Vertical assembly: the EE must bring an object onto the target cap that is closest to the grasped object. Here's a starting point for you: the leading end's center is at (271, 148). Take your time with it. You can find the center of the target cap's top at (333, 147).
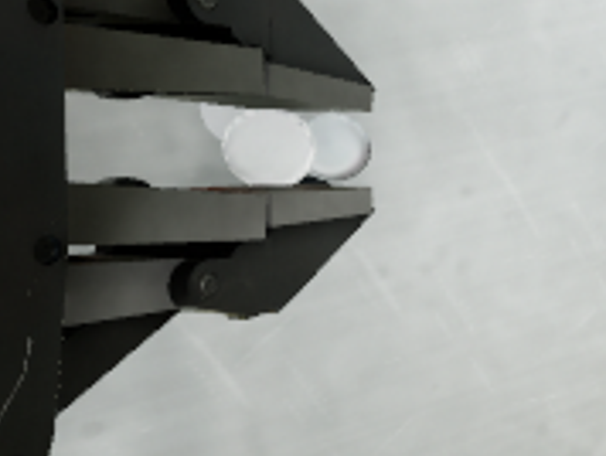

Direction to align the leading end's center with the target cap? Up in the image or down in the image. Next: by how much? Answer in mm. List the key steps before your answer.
Leading end at (271, 148), target cap at (333, 147)
Gap along the axis ≈ 26.9 mm
Pushed straight on, it lands at (291, 143)
Its miss has a component of 4.9 px up in the image
Scale that way ≈ 3.58 px/mm
Offset = 4.9 / 3.58 = 1.4 mm
So: 1.4 mm down
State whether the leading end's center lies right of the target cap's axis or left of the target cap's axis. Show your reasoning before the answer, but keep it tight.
Leading end at (271, 148), target cap at (333, 147)
Gap along the axis ≈ 26.9 mm
Pushed straight on, it lands at (291, 143)
Its miss has a component of 41.4 px left
Scale that way ≈ 3.98 px/mm
Offset = 41.4 / 3.98 = 10.4 mm
So: left
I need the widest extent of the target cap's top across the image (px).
76
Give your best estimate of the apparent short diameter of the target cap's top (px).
68
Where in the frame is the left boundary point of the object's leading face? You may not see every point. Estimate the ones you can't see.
(224, 148)
